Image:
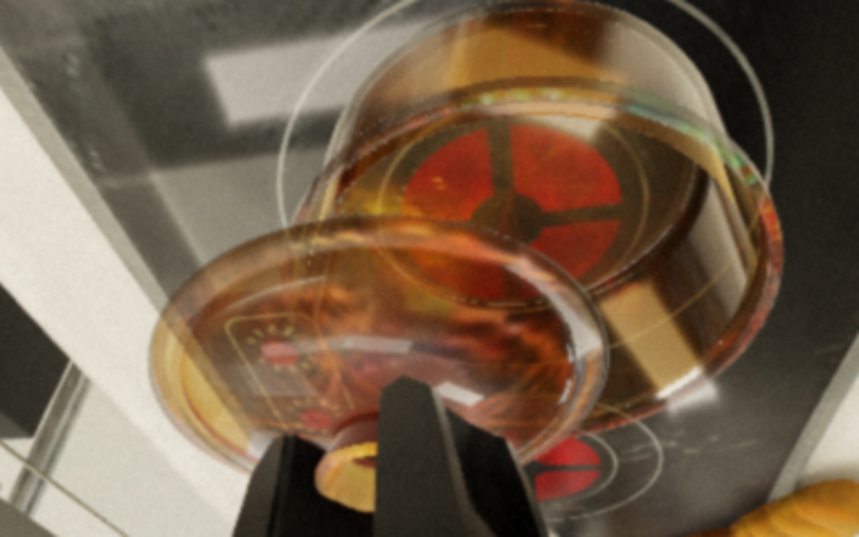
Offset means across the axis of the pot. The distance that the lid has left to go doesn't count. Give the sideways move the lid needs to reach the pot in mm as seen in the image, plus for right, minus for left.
+24.3 mm
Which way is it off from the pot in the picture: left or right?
Left
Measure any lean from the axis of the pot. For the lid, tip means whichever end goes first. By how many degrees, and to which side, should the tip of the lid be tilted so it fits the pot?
7° to the right
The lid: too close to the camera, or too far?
Too far
